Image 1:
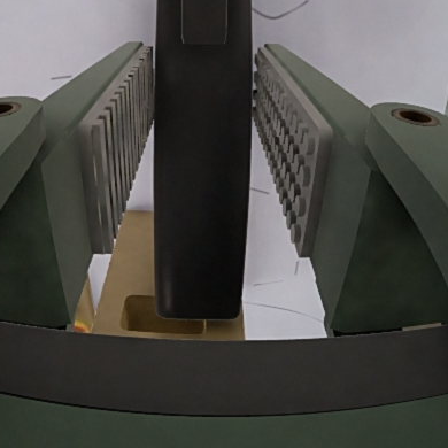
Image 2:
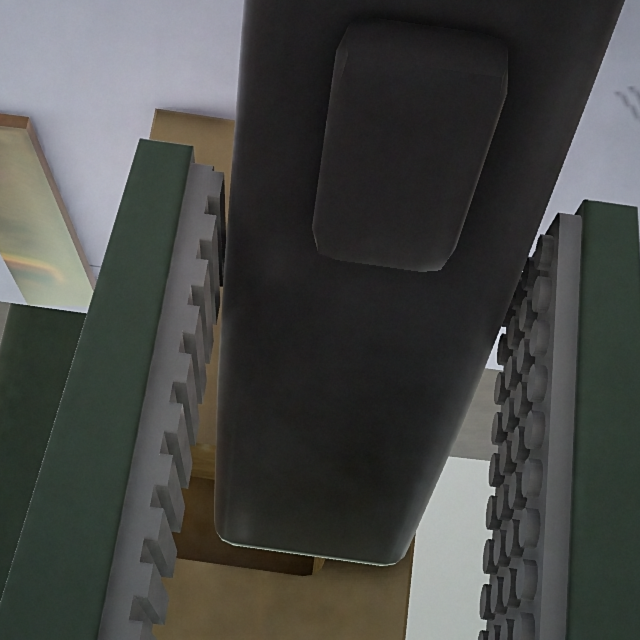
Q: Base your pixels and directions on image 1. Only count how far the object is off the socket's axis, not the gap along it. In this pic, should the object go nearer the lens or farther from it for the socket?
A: Nearer

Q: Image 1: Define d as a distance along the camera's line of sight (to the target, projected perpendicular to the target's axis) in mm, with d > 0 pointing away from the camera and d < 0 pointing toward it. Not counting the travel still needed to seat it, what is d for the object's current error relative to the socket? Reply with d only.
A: 1.1

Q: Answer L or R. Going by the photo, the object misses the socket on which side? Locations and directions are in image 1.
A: R

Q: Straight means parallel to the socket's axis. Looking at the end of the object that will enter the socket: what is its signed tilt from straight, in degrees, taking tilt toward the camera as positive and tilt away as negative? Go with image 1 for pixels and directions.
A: 12.0°

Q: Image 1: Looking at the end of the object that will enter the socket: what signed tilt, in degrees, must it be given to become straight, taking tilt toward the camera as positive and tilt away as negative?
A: -12.0°
